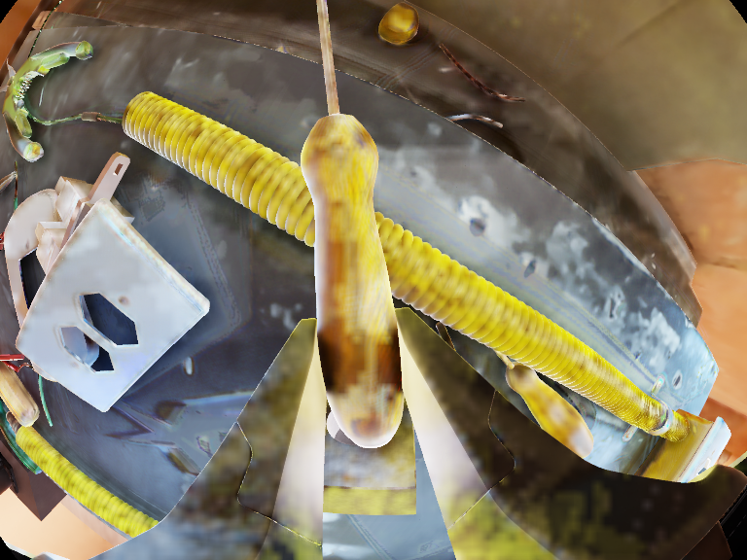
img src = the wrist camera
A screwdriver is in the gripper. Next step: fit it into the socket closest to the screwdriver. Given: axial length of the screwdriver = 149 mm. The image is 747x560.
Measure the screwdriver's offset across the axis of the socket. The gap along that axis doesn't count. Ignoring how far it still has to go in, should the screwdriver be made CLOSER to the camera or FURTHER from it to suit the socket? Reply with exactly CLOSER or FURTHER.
FURTHER
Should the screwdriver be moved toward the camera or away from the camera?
away from the camera
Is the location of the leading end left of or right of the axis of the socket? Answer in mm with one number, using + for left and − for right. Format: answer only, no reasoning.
-3
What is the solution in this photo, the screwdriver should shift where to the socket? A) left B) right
A
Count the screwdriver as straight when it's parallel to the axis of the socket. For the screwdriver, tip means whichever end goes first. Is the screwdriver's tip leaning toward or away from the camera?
It's leaning toward the camera.
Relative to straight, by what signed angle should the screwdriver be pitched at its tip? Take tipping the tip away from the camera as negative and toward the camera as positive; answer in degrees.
-4.9°
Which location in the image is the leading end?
x=373, y=435
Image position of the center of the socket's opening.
x=360, y=419
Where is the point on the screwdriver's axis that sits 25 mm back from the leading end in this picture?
x=363, y=375
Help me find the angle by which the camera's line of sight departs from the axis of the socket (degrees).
38.5°
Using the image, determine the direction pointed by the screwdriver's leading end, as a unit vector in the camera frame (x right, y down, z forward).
[0.11, 0.92, 0.37]
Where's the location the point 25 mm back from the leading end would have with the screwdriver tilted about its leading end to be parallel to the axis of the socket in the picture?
x=364, y=380
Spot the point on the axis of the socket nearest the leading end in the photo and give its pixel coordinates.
x=359, y=416
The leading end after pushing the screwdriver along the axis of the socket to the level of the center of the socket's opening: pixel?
x=374, y=438
